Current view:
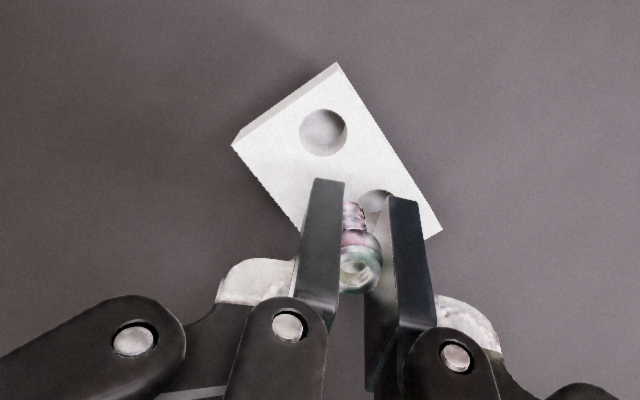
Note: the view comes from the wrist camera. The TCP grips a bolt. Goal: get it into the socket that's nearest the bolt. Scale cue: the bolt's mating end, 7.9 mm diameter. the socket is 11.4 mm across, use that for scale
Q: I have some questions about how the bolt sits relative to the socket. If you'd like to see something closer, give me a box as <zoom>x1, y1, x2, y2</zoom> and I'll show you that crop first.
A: <zoom>270, 140, 440, 310</zoom>
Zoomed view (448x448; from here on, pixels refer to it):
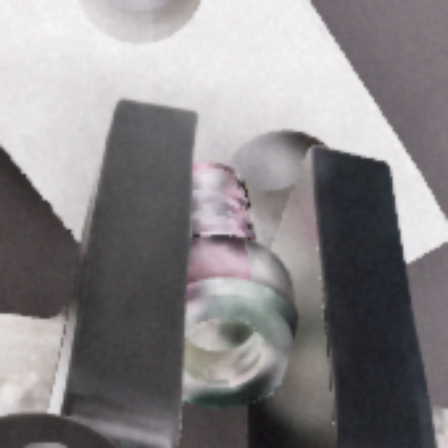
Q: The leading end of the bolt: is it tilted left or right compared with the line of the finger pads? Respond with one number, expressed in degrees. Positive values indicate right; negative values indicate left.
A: -2
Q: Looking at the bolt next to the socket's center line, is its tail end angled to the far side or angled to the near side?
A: Far side
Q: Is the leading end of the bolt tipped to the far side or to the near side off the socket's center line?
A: Near side
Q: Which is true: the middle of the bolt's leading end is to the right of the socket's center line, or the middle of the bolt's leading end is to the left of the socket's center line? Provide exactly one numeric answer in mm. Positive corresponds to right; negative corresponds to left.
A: -7.3
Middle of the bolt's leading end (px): (207, 198)
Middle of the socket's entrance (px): (282, 184)
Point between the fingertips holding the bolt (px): (220, 208)
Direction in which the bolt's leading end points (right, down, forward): [0.01, -0.48, 0.88]
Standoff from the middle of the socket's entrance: 1.0 mm
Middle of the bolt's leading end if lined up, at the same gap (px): (283, 189)
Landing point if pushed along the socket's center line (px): (206, 193)
